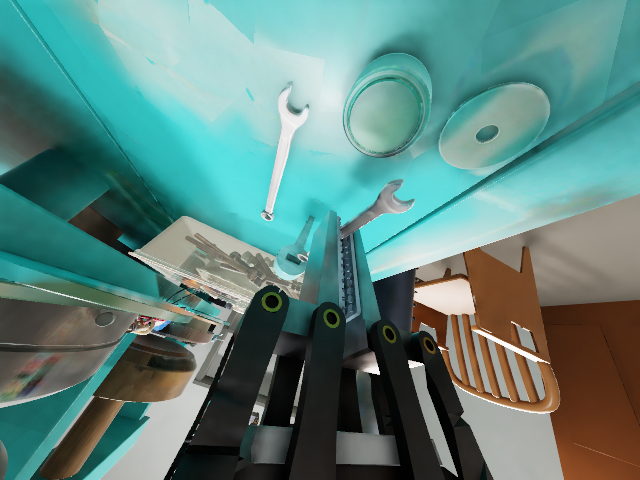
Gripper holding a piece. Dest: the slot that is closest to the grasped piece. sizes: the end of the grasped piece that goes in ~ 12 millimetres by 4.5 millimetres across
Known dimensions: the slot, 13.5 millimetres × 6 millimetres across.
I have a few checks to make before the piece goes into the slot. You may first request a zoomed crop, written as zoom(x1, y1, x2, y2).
zoom(260, 220, 360, 320)
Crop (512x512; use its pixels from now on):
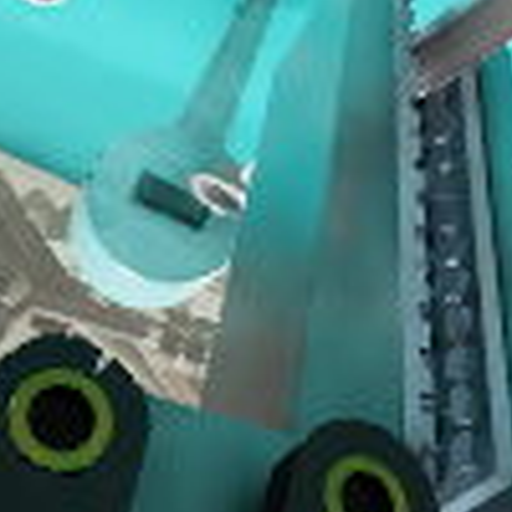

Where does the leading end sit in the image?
[213, 195]

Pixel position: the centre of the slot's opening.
[171, 201]

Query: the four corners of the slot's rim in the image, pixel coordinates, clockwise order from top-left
[142, 169], [213, 202], [200, 233], [127, 199]

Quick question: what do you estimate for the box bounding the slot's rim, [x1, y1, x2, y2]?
[127, 169, 213, 233]

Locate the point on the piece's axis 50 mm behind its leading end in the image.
[342, 104]

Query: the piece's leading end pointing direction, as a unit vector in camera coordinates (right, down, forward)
[-0.41, 0.32, 0.85]

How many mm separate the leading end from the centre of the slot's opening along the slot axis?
1.3 mm

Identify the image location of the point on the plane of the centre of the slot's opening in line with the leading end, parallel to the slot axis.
[211, 198]

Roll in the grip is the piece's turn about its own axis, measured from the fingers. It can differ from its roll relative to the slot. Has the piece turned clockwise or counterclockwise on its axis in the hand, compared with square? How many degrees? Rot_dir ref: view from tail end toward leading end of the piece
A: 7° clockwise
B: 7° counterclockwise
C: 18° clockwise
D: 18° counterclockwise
C

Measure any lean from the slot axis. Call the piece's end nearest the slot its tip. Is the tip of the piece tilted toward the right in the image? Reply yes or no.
no

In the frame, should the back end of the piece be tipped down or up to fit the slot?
up

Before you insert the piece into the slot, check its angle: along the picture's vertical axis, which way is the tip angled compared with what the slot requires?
Up

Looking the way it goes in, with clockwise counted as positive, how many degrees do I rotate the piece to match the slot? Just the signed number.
-11
